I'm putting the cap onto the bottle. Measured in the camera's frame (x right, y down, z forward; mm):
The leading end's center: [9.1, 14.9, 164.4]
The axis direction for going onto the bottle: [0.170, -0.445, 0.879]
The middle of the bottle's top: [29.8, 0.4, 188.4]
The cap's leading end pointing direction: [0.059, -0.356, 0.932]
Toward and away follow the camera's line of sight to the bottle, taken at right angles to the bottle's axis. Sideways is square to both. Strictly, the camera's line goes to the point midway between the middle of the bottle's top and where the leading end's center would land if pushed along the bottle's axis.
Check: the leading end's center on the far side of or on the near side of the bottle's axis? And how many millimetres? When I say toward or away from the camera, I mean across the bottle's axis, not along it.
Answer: 3.4 mm to the far side

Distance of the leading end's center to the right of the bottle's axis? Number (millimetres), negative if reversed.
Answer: -15.4

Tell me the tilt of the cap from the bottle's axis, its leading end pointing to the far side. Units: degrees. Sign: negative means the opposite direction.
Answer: 6

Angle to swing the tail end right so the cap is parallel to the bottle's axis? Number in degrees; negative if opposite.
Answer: -6
